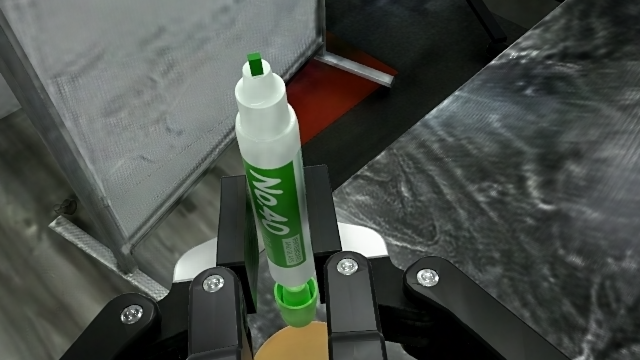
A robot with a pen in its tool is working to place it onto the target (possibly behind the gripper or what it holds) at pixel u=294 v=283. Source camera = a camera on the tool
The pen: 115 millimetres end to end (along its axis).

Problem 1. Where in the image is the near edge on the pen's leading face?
(295, 288)
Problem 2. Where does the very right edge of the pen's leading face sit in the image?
(315, 263)
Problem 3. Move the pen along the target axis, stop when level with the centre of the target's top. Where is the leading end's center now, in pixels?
(294, 284)
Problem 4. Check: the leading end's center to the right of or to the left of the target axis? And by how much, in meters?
0.000 m
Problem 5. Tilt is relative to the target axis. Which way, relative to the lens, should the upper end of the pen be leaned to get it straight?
Away from the lens
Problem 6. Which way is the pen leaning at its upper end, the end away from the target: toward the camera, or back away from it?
Toward the camera
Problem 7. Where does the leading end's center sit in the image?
(292, 266)
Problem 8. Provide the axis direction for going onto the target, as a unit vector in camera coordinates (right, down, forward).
[0.02, 0.62, 0.78]
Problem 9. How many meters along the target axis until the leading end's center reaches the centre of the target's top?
0.015 m
